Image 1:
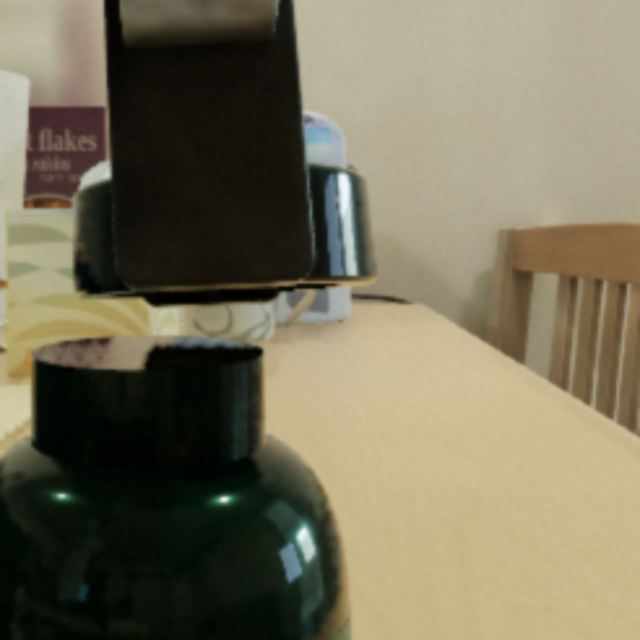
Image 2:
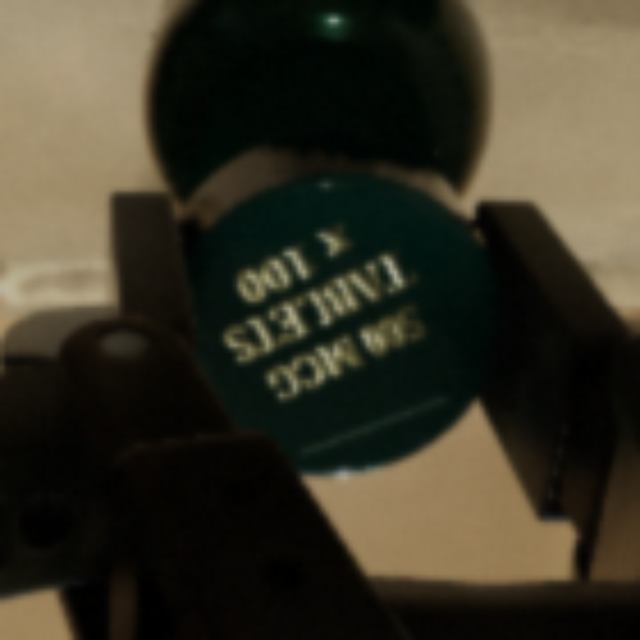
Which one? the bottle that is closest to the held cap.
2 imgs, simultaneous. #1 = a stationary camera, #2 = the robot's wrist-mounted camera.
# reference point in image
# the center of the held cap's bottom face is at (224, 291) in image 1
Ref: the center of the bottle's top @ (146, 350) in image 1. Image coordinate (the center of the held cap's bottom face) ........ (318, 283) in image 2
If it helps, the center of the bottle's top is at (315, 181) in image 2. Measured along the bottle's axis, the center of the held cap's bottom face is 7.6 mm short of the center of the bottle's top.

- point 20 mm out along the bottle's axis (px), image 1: (144, 198)
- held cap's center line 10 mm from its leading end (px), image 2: (329, 321)
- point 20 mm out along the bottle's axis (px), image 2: (314, 253)
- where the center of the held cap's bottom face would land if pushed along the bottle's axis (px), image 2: (318, 255)
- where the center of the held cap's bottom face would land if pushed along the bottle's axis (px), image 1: (225, 349)

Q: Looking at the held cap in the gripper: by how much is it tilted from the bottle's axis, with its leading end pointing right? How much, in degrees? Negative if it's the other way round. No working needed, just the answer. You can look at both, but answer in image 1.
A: 2

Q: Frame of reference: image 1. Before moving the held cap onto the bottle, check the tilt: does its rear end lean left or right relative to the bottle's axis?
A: left

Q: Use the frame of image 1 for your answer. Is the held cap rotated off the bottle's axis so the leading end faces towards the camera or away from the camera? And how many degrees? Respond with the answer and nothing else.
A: 7 degrees towards

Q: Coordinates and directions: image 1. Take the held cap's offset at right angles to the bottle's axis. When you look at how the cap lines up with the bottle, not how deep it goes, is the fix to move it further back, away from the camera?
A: No

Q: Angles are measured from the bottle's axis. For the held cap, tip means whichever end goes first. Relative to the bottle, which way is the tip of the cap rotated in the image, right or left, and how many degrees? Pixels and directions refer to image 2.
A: Left, 7 degrees

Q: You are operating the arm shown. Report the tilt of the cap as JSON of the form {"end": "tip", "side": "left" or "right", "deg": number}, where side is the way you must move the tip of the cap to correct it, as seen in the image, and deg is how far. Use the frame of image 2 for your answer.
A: {"end": "tip", "side": "right", "deg": 7}

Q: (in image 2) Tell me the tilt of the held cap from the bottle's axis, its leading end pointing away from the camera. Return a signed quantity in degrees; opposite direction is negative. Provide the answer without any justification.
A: 2

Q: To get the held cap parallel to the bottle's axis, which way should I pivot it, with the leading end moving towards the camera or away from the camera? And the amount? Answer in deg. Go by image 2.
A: 2 degrees towards
